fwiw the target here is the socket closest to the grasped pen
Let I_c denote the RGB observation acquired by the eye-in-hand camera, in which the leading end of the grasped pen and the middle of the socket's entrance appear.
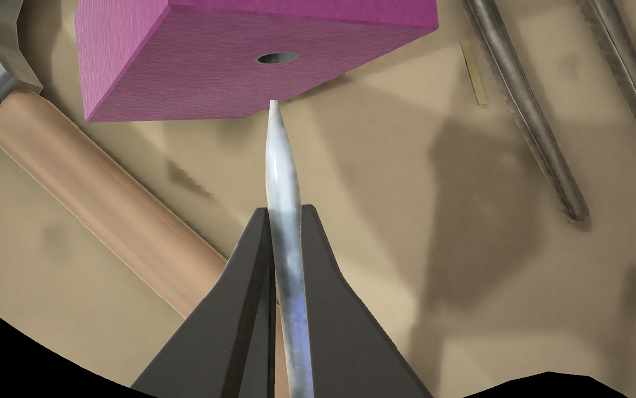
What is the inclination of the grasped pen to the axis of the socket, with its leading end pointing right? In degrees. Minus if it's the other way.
+1
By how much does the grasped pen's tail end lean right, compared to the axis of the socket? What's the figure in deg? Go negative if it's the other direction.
-1
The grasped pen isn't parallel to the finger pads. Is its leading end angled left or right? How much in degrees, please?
0°
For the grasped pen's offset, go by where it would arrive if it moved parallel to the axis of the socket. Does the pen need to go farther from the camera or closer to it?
Closer to the camera, by 2.0 mm.
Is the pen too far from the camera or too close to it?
Too far from the camera, by 2.0 mm.
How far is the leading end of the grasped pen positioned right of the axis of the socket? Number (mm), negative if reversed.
-2.0
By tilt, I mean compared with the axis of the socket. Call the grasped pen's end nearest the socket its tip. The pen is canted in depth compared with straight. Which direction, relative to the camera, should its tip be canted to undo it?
Away from the camera
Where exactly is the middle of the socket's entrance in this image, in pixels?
[277, 58]
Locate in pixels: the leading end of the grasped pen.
[273, 99]
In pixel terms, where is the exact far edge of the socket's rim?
[277, 62]
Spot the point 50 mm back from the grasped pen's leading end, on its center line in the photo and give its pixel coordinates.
[292, 280]
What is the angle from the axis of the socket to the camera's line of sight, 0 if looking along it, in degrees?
75°
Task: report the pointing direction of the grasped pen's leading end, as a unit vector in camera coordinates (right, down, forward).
[-0.08, -0.96, -0.28]
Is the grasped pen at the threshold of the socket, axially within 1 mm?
no
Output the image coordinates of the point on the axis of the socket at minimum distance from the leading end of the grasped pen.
[281, 97]
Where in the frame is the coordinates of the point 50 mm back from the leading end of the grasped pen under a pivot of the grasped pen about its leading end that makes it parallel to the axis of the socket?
[296, 295]
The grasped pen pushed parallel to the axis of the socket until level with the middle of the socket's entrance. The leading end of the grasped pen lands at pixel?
[269, 61]
